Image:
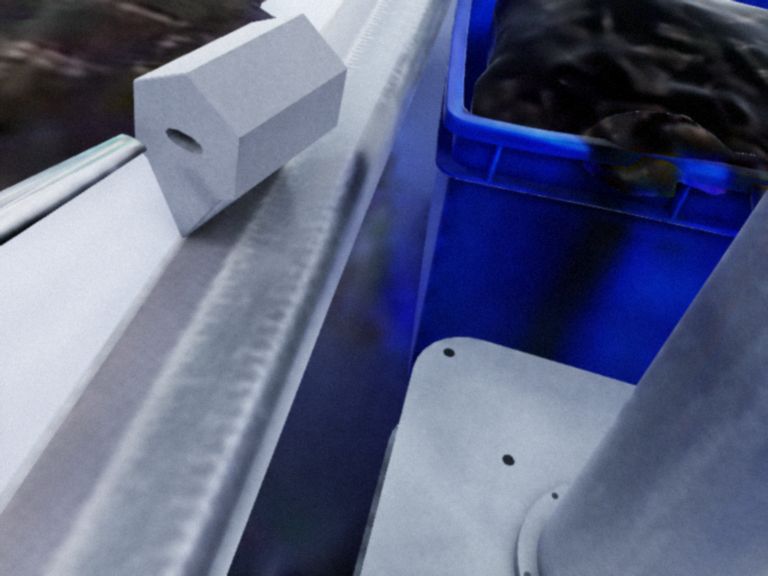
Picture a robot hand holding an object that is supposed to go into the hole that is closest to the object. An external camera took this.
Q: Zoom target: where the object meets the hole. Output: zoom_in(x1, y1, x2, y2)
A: zoom_in(10, 0, 270, 260)
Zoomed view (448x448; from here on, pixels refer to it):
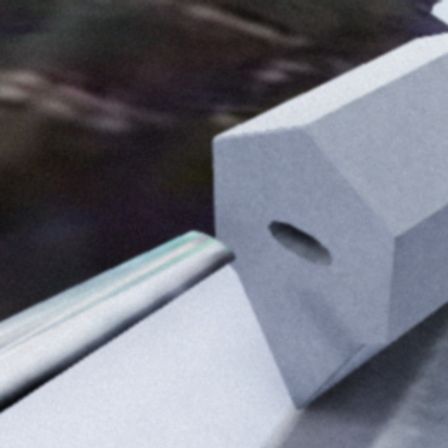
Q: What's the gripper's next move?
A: Tilt the object's tail end 4° away from the camera, pivoting on its leading end. Move the object 5.3 mm down in the image and 5.5 mm towards the camera. Then slide it straight in.
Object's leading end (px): (216, 243)
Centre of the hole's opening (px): (300, 243)
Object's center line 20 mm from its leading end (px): (101, 307)
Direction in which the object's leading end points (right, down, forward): [0.44, -0.52, 0.74]
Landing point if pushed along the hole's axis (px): (255, 221)
